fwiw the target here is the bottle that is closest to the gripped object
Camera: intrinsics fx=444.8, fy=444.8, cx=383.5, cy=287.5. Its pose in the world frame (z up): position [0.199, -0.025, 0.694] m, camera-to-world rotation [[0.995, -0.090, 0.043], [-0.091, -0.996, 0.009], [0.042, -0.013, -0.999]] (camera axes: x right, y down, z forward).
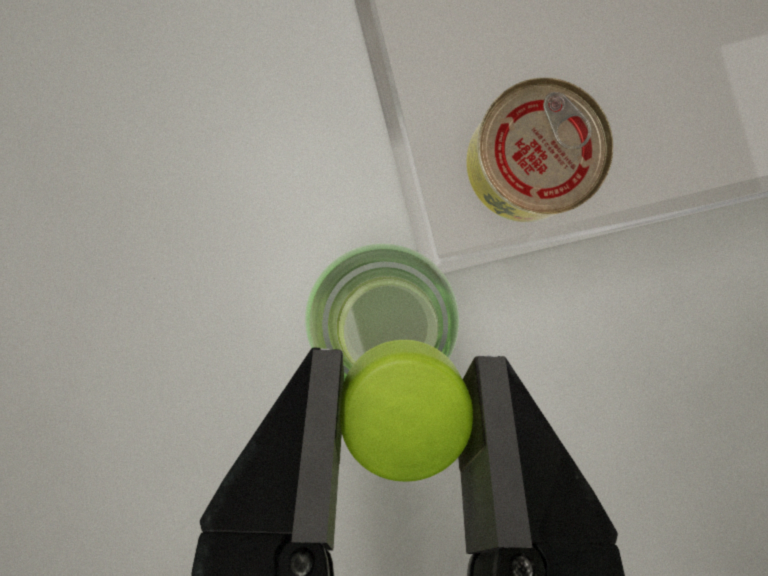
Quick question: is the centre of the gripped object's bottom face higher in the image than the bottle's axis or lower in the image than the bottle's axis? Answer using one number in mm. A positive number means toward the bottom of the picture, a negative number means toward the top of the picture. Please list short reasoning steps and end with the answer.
Leading end at (403, 399), bottle at (390, 331)
Gap along the axis ≈ 15.0 mm
Pushed straight on, it lands at (398, 386)
Its miss has a component of 55.4 px toward the bottom of the picture
Scale that way ≈ 3.63 px/mm
Offset = 55.4 / 3.63 = 15.3 mm
Answer: 15.3
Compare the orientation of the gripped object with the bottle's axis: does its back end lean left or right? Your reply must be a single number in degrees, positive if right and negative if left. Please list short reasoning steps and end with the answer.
Leading end at (403, 399)
10 mm back along its center line: (406, 416)
If it were straight, that would be at (406, 410)
The difference has a component of 0.3 px left
At about 4.53 px/mm, that's 0.3 / 4.53 = 0.1 mm
Its back end leans asin(0.1 / 10) = 1° that way, so its leading end points right
Answer: -1
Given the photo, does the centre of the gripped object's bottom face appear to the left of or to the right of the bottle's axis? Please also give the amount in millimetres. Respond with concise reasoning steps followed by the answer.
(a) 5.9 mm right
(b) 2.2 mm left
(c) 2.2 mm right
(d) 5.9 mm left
Leading end at (403, 399), bottle at (390, 331)
Gap along the axis ≈ 15.0 mm
Pushed straight on, it lands at (398, 386)
Its miss has a component of 8.0 px right
Scale that way ≈ 3.61 px/mm
Offset = 8.0 / 3.61 = 2.2 mm
Answer: c
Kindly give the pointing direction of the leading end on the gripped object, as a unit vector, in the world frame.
[0.02, 0.13, -0.99]
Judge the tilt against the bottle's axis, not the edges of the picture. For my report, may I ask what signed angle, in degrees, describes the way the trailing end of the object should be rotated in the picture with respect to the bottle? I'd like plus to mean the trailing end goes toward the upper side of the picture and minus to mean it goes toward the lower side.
+8°
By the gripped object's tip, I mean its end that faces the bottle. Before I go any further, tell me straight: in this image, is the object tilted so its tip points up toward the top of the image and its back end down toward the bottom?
Yes
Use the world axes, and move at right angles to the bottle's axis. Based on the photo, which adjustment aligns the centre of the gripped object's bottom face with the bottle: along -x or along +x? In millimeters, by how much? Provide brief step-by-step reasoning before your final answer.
Move right ≈ -2.2 mm, along [1.00, -0.09, 0.00]
Move toward the bottom of the picture ≈ -15.3 mm, along [-0.09, -1.00, 0.00]
x: -2.2 × 1.0 + -15.3 × -0.09 = -0.8 mm
Answer: -x, 0.8 mm
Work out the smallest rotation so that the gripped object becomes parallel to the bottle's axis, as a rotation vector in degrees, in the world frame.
[-8, 1, 0]
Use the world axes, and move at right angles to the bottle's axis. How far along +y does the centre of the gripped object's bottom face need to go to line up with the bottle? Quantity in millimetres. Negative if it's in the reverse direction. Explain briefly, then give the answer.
Move right ≈ -2.2 mm, along [1.00, -0.09, 0.00]
Move toward the bottom of the picture ≈ -15.3 mm, along [-0.09, -1.00, 0.00]
y: -2.2 × -0.09 + -15.3 × -1.0 = 15.5 mm
Answer: 15.5
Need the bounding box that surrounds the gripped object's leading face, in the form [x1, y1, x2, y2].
[341, 339, 464, 458]
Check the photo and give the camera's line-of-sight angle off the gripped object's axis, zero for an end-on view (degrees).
22°
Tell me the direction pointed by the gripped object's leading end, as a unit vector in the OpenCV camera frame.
[-0.03, -0.12, 0.99]
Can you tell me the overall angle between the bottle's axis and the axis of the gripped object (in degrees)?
8°
